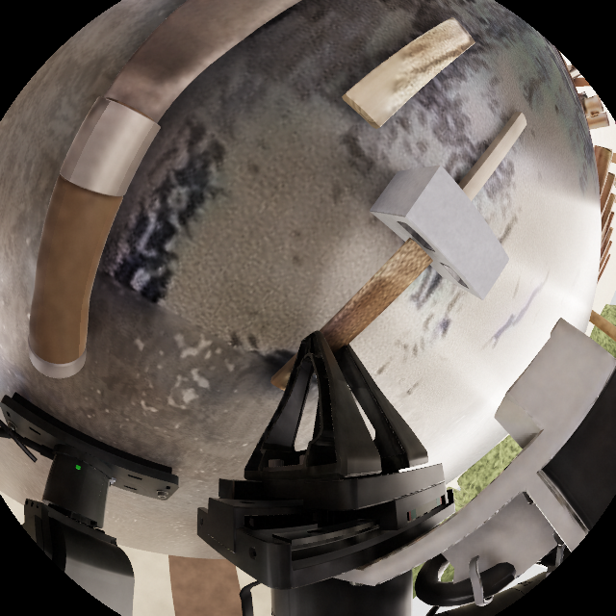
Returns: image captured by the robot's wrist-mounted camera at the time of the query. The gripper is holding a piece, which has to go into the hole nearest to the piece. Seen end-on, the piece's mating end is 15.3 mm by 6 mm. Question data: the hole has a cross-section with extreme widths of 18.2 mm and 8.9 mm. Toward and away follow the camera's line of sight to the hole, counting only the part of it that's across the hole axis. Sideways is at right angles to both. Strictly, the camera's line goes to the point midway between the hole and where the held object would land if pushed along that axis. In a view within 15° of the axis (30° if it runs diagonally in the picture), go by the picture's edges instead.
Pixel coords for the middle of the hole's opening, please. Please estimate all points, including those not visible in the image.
(417, 236)
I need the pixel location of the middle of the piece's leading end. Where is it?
(422, 249)
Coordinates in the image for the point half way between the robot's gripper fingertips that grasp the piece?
(324, 340)
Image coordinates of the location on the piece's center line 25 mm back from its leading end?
(385, 287)
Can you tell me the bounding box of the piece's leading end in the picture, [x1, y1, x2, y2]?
[410, 237, 433, 260]
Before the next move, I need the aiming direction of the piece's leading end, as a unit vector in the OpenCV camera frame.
[0.60, -0.67, -0.45]
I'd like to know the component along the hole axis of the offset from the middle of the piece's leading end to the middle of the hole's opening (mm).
2.3
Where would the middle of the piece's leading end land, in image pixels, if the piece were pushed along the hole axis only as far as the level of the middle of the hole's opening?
(424, 245)
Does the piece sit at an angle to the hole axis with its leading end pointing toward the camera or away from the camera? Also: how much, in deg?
9° toward
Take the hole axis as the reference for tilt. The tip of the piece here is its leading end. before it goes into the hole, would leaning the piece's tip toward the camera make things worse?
yes
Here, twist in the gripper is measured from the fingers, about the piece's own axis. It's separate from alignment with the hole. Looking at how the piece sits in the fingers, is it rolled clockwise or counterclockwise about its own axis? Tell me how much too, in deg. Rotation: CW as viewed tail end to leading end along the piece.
13° counterclockwise
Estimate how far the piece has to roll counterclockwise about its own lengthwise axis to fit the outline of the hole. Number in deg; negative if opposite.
-3
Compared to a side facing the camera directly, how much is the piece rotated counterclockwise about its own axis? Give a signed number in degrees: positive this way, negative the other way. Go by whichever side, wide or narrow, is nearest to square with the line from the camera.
-30
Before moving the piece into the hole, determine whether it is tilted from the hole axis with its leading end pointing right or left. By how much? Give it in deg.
8° right
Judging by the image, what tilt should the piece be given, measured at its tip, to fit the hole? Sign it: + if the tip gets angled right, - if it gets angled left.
-8°
